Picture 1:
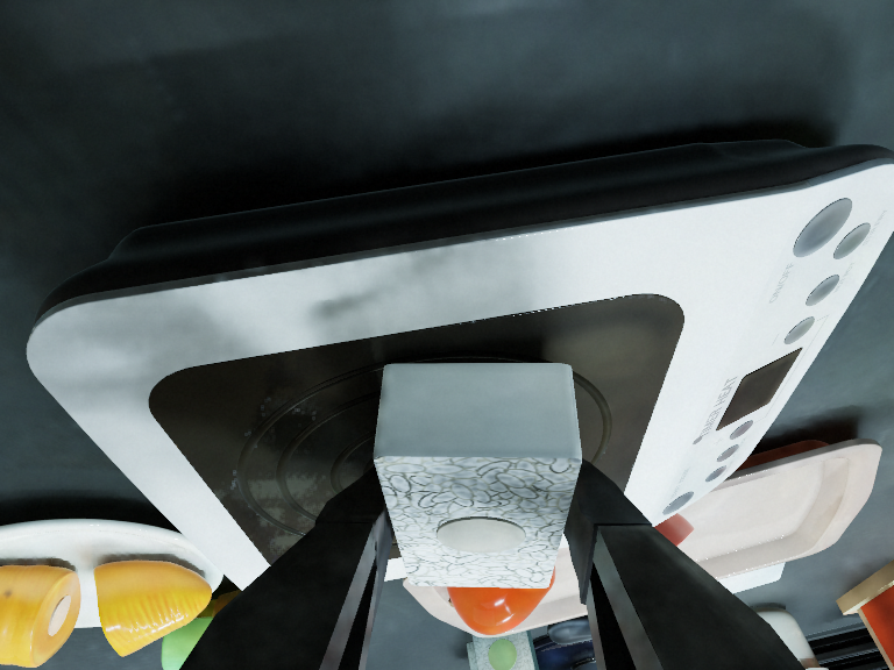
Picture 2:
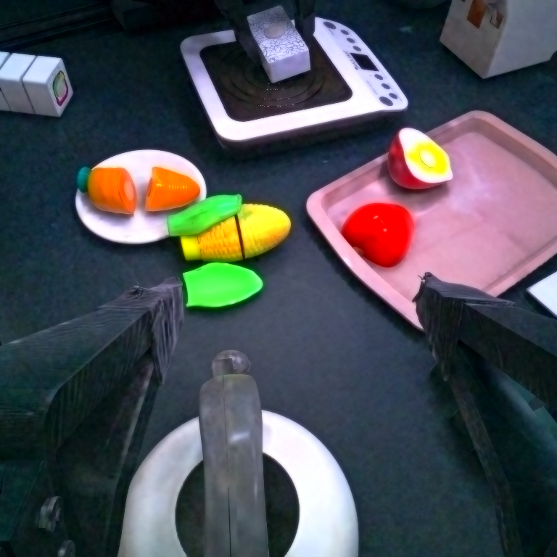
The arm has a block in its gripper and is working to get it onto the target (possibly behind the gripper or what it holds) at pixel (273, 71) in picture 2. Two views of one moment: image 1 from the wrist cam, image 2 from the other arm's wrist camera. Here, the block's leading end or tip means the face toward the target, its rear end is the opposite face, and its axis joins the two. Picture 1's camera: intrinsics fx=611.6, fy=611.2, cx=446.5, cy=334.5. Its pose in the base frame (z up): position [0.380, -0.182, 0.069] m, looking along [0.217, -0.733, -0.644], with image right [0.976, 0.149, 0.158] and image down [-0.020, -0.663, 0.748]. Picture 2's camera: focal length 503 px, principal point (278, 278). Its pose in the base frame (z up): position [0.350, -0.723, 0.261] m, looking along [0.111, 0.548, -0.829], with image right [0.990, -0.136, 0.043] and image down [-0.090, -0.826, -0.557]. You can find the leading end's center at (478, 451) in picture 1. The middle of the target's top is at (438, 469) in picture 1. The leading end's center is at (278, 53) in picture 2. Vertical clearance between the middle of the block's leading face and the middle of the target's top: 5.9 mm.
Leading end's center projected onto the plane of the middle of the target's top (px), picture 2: (277, 59)

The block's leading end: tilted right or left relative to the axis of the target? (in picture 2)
Right
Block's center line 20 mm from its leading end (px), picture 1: (477, 533)
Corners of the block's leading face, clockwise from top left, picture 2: (247, 38), (283, 25), (311, 70), (272, 83)
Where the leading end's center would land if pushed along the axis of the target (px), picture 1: (473, 430)
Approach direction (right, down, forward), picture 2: [-0.04, 0.56, 0.83]

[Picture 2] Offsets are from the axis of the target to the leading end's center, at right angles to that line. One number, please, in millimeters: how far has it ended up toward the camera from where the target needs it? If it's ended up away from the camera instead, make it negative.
-19.0 mm

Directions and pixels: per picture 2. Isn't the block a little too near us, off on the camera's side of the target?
No
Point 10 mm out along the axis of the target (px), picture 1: (444, 504)

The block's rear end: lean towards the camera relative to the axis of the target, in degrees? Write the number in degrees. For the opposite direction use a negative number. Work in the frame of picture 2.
5

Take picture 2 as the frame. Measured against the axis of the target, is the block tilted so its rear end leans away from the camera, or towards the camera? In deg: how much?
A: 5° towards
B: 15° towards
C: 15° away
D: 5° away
A
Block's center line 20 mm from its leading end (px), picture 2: (275, 33)

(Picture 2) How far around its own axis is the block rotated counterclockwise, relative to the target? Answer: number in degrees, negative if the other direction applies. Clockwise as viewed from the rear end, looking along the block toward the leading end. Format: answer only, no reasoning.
-1
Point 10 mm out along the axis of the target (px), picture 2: (274, 61)

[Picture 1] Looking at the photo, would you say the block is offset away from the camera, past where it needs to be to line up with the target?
No

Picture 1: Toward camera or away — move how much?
16.0 mm away from the camera.
